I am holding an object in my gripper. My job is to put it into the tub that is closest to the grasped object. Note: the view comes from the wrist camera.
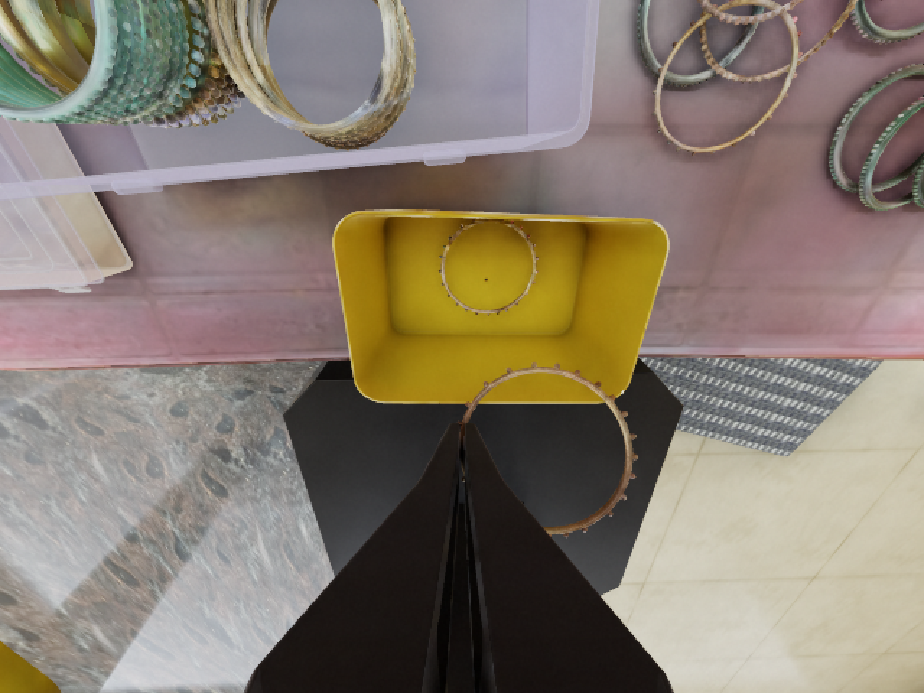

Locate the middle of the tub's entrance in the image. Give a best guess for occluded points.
(497, 321)
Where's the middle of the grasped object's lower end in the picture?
(541, 449)
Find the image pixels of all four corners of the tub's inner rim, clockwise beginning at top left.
(332, 214), (674, 222), (621, 401), (358, 399)
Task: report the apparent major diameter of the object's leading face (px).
182 px
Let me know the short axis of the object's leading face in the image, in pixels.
168 px
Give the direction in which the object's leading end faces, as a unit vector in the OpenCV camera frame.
[0.19, -0.05, 0.98]
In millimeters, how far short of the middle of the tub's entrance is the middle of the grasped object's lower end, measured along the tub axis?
45.4 mm
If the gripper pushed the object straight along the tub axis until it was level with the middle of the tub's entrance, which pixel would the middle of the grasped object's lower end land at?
(517, 376)
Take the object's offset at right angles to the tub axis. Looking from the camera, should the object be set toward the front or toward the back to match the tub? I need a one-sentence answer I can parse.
It should be set toward the front.
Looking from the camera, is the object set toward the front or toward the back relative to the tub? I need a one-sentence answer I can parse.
It is set toward the back.
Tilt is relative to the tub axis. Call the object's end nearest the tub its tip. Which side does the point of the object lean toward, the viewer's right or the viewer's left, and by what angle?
The viewer's right, 4°
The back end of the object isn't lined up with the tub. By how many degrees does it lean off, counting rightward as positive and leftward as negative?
-4°
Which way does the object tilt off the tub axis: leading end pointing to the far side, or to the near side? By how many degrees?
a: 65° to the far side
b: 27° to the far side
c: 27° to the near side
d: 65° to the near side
b
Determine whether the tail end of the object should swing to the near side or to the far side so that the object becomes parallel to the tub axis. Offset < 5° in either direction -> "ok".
far side
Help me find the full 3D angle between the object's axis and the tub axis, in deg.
27°
